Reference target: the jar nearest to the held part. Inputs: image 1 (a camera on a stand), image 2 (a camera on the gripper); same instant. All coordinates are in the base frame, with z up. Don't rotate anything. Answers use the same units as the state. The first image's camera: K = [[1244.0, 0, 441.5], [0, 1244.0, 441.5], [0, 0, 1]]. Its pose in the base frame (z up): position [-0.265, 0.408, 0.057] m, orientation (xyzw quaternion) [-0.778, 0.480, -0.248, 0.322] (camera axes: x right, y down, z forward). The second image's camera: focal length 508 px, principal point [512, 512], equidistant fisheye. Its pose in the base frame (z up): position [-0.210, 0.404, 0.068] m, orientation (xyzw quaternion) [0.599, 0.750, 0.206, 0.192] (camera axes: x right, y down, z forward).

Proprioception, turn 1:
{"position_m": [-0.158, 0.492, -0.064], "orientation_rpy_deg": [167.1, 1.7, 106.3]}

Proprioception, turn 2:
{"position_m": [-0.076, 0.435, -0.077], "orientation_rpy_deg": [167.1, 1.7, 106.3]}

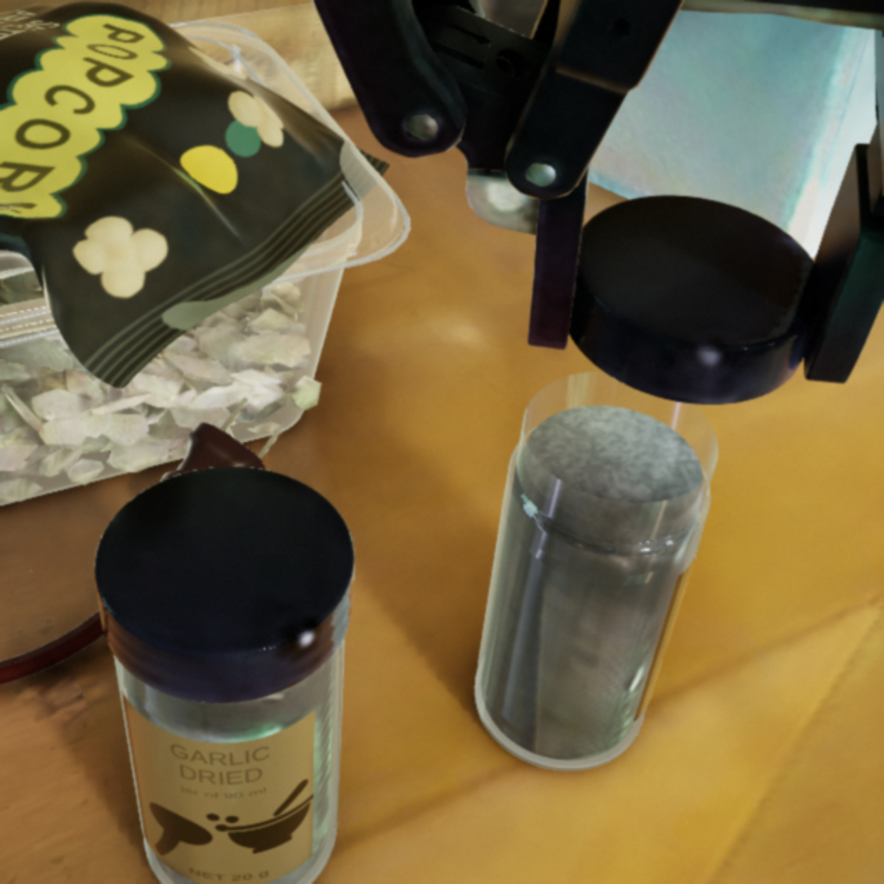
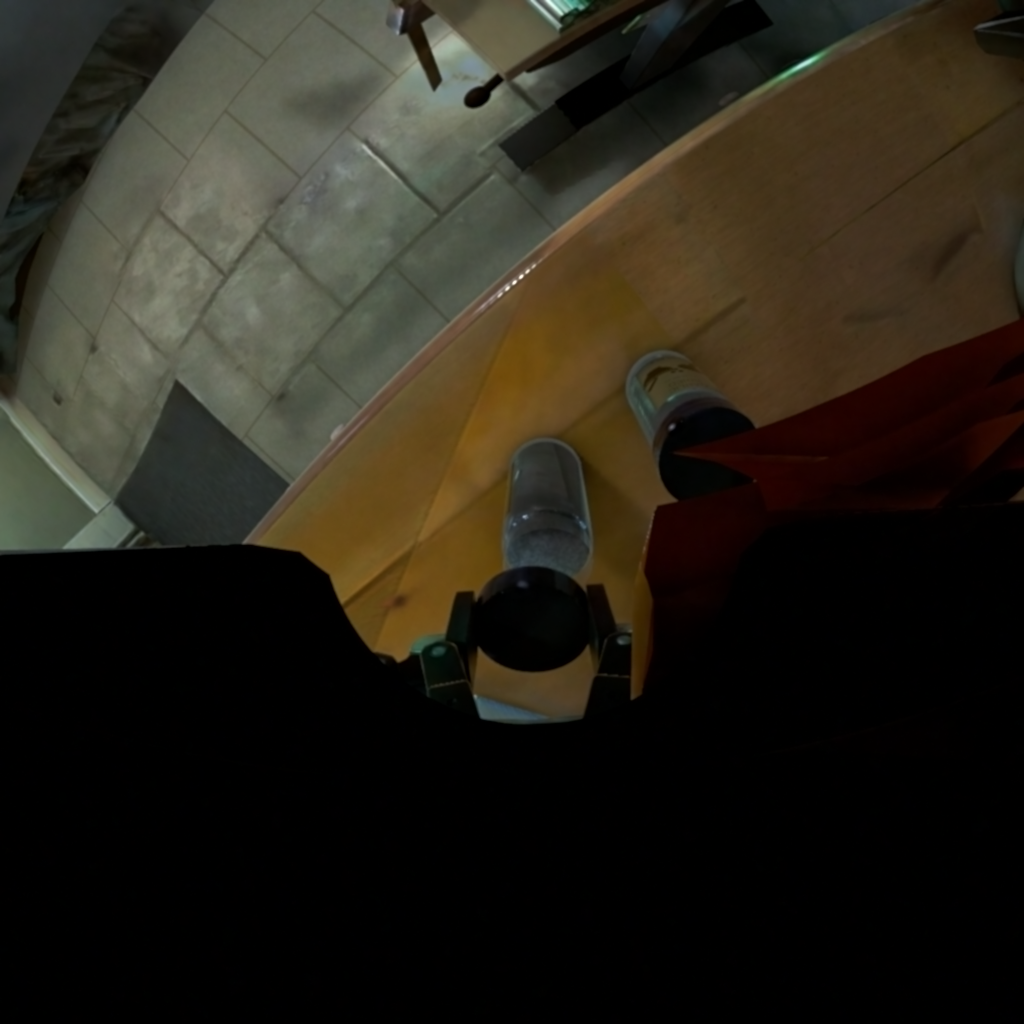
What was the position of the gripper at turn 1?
[-0.158, 0.492, -0.064]
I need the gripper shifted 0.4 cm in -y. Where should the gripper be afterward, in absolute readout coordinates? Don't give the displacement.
[-0.076, 0.431, -0.077]
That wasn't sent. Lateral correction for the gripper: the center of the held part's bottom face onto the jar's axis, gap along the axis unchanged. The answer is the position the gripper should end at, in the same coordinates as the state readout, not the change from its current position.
[-0.077, 0.441, -0.077]
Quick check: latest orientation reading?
[167.1, 1.7, 106.3]
